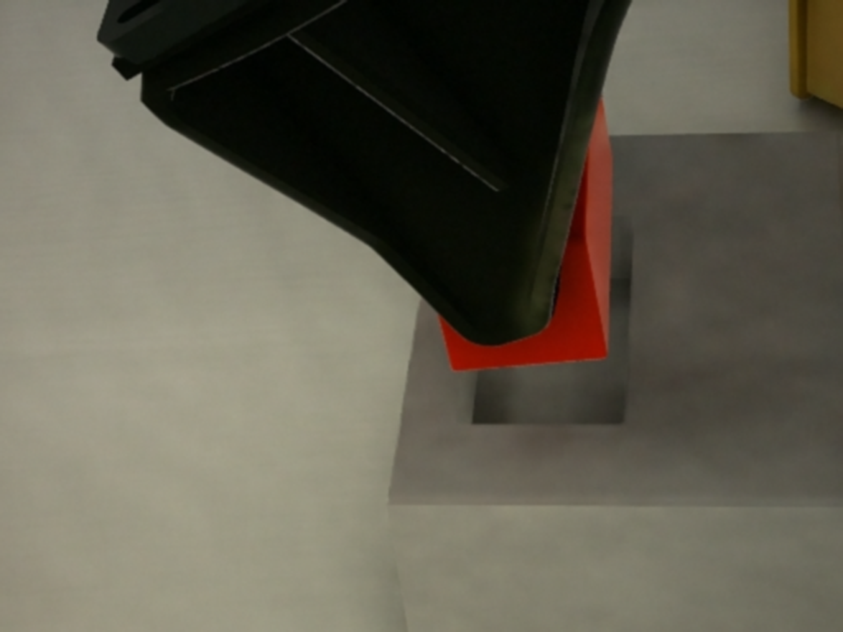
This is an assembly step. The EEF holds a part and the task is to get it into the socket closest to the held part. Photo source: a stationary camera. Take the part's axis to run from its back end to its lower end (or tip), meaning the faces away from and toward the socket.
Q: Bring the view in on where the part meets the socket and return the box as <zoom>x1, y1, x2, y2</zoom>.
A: <zoom>330, 100, 820, 590</zoom>
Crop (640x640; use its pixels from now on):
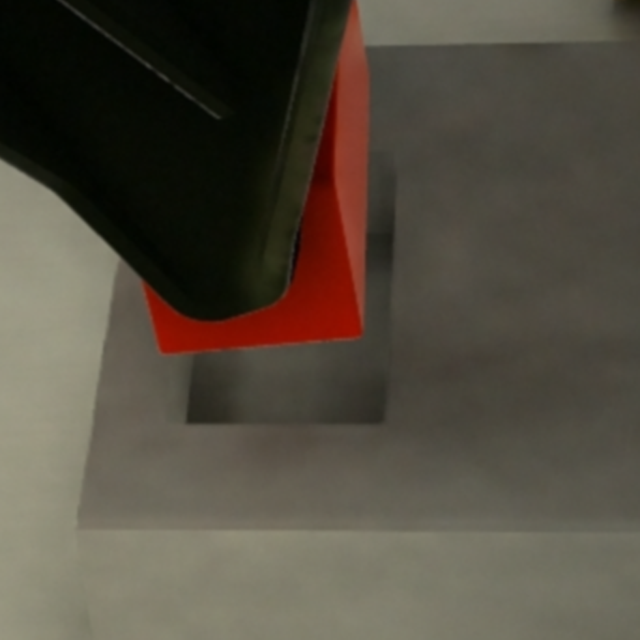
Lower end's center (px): [269, 212]
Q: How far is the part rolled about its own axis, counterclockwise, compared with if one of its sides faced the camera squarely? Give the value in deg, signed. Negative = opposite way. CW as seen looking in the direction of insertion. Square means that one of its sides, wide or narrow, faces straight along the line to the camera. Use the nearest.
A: -10
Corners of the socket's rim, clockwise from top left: [199, 153], [398, 150], [384, 423], [164, 423]
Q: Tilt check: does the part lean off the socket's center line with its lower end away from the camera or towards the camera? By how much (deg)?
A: 1° towards
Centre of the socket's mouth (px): [286, 281]
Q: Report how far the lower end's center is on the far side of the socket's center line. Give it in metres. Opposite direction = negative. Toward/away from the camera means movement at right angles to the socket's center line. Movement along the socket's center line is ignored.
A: -0.0082
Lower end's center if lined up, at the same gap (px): [276, 169]
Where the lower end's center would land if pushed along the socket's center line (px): [280, 323]
